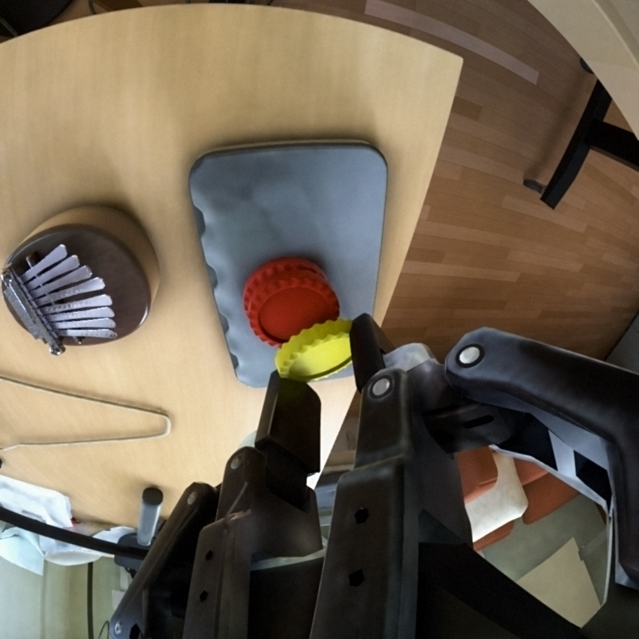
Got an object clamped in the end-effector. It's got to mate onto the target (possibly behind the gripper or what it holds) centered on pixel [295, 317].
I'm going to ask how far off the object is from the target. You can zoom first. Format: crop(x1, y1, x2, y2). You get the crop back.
crop(190, 240, 400, 450)
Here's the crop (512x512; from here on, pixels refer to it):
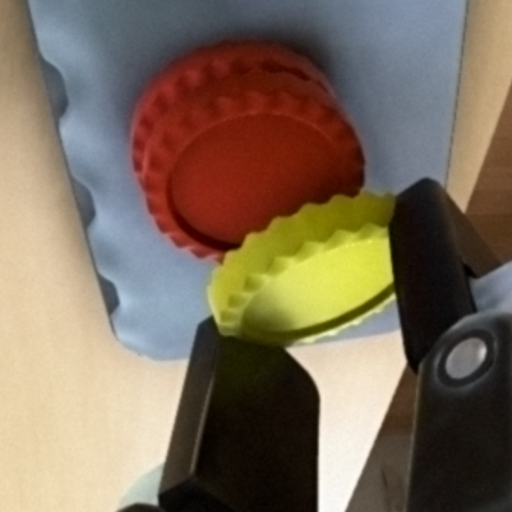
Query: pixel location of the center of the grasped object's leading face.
(314, 259)
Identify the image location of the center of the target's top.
(256, 188)
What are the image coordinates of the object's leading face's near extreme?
(310, 200)
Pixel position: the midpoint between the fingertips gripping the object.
(347, 291)
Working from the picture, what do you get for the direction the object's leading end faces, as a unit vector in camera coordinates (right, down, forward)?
[-0.36, -0.79, 0.50]
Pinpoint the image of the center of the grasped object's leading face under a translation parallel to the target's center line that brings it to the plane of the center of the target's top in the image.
(304, 220)
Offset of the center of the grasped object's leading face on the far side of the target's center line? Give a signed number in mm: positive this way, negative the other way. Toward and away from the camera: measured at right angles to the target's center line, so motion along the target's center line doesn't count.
+8
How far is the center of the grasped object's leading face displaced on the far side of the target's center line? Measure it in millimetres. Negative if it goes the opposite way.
+8
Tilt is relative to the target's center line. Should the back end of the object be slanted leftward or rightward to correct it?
It should be slanted leftward.
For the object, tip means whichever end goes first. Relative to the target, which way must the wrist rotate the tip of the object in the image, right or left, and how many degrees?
Right, 8.8 degrees
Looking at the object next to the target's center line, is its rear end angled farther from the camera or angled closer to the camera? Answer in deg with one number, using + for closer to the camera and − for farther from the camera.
-17.3
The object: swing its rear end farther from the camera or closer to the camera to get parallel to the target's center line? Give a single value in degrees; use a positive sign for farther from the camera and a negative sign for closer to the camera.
-17.3
